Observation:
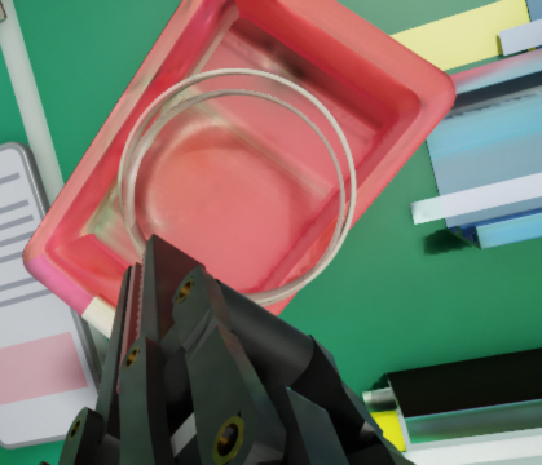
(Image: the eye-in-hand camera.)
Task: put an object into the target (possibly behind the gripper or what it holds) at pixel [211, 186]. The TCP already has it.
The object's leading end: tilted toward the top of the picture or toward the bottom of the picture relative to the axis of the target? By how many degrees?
3 degrees up
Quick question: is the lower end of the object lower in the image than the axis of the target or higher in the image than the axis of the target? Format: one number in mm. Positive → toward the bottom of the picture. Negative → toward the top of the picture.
3
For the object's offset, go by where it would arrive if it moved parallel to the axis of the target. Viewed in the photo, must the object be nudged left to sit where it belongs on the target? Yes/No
Yes
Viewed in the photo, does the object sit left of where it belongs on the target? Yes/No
No
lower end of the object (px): (232, 196)
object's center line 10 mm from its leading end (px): (227, 200)
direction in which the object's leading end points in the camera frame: [0.32, -0.19, 0.93]
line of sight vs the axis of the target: 9 degrees
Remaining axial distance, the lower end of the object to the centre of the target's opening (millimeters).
Can't tell exactly when looking along the axis: roughly 6 to 27 mm. A look from the side would settle it.
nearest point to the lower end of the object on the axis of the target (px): (206, 188)
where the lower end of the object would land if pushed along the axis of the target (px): (236, 194)
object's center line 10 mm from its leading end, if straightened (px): (229, 198)
